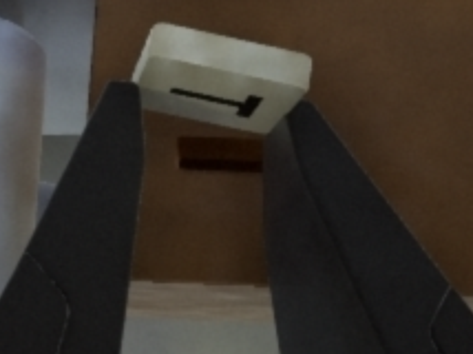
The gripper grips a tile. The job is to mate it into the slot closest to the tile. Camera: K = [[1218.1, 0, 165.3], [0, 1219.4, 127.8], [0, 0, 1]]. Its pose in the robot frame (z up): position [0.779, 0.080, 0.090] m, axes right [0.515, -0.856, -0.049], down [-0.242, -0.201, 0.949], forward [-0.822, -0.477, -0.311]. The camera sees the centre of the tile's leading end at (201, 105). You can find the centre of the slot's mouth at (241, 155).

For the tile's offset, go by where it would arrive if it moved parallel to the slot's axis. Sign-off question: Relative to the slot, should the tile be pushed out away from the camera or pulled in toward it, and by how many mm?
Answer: Out away from the camera, 1 mm
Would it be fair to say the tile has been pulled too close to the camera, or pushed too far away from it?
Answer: pulled
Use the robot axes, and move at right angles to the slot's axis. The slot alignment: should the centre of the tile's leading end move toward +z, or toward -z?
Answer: -z
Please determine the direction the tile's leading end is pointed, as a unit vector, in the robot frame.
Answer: [-0.93, -0.37, -0.01]
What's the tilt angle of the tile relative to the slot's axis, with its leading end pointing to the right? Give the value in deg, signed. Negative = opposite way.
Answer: -12
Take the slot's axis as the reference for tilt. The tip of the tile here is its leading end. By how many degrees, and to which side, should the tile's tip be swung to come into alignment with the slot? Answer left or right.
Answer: 12 degrees, right
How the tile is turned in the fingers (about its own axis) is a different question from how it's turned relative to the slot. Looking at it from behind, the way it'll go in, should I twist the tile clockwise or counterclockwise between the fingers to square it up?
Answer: counterclockwise
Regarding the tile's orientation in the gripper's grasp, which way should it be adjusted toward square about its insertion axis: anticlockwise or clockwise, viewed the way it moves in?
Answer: Anticlockwise
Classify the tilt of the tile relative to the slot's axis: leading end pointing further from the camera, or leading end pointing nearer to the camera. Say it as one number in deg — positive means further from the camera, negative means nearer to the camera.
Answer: 1
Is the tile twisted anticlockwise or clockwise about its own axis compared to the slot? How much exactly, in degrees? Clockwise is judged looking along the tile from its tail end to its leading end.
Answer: Clockwise, 6°
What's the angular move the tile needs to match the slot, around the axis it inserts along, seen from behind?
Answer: 6 degrees counterclockwise
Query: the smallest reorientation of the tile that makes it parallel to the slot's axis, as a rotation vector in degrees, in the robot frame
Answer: [0, 0, 12]
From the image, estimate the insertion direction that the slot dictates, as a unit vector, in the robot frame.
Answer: [-0.83, -0.55, 0.00]
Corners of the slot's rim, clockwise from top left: (176, 135), (309, 140), (308, 174), (174, 169)
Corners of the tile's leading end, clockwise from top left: (132, 74), (275, 105), (270, 137), (126, 106)
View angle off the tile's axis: 21°
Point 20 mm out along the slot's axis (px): (244, 111)
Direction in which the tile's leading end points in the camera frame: [-0.16, 0.29, 0.94]
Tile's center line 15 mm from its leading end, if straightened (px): (199, 64)
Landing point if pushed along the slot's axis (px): (203, 160)
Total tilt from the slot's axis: 12°
